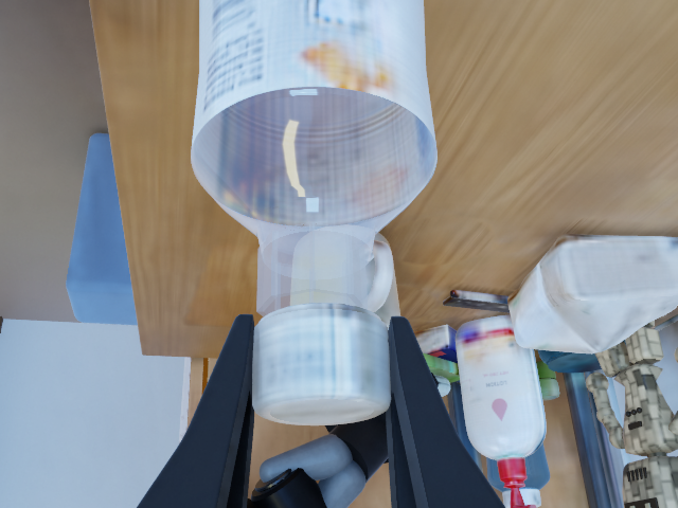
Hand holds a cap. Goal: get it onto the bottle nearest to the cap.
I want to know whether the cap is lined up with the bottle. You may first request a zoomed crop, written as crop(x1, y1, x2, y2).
crop(190, 270, 400, 480)
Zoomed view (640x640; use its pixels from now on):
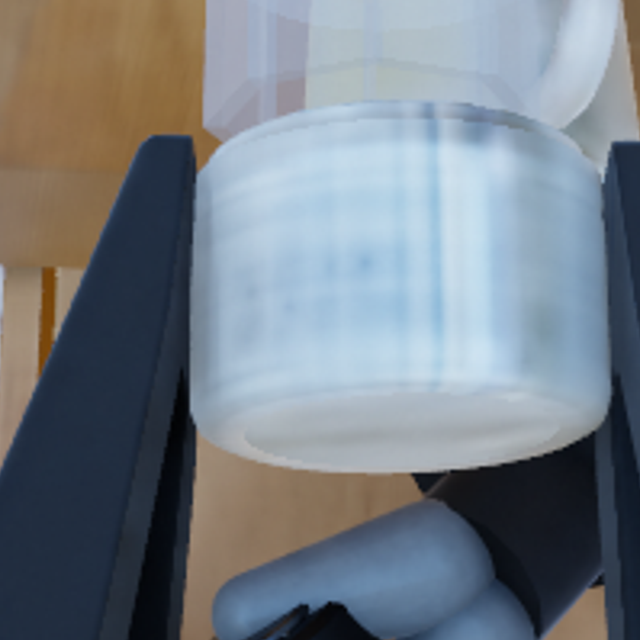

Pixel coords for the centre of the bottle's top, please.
(372, 125)

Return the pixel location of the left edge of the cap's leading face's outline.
(207, 169)

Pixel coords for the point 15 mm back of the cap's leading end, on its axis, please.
(400, 370)

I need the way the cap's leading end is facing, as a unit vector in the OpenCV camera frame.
[-0.03, -0.90, 0.44]

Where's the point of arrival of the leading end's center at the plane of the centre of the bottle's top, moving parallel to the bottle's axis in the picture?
(395, 133)

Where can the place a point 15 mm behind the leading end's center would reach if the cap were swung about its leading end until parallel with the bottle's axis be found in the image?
(400, 369)

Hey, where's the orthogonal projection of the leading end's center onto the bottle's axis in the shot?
(373, 156)

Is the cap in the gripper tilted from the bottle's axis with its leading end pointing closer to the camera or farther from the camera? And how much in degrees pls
Closer, 1°

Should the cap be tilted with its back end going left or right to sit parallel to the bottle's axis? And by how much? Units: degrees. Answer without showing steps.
0°

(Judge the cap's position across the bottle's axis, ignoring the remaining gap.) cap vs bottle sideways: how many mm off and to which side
1.6 mm, right

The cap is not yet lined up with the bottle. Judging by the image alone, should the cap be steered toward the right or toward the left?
Toward the left

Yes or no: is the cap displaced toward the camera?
No
